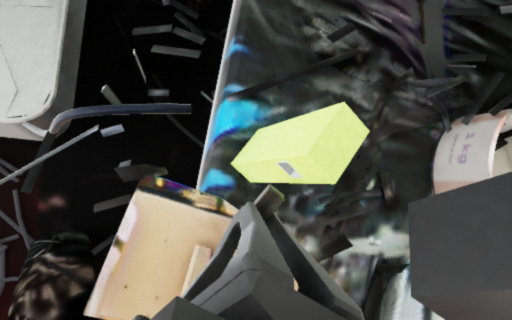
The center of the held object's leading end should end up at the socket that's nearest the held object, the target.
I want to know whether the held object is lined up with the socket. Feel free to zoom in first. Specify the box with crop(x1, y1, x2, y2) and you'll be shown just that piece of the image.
crop(230, 140, 330, 240)
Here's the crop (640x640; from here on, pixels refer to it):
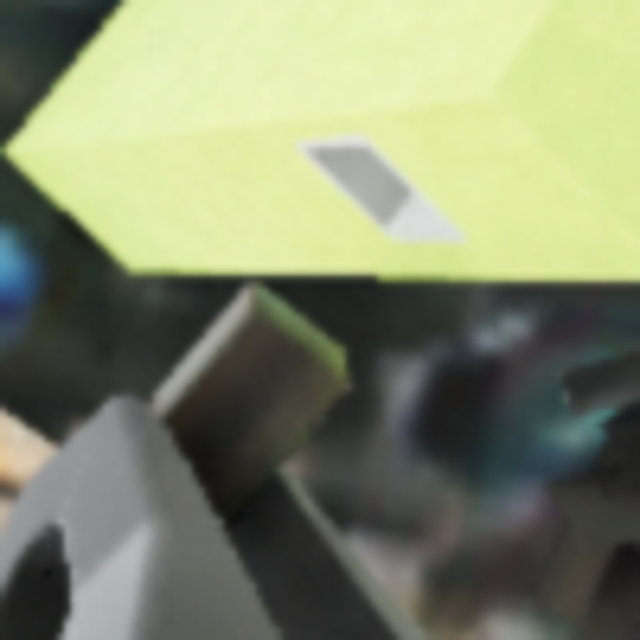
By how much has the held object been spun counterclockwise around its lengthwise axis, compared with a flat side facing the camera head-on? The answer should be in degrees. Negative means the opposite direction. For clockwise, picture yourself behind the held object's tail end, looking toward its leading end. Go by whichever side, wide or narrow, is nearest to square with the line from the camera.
-12
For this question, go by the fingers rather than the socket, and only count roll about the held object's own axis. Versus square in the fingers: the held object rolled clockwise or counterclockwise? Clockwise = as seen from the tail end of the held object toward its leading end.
Counterclockwise
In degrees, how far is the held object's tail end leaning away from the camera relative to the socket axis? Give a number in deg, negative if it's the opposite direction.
27
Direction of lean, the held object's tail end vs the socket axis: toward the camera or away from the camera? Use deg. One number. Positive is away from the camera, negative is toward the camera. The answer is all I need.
27
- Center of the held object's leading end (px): (301, 330)
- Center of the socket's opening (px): (378, 190)
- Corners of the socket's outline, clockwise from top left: (304, 149), (365, 144), (454, 232), (390, 233)
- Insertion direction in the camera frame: [0.58, -0.75, 0.32]
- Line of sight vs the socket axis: 69 deg
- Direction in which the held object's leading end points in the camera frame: [0.62, -0.77, -0.16]
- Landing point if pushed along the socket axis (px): (401, 191)
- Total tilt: 27 deg
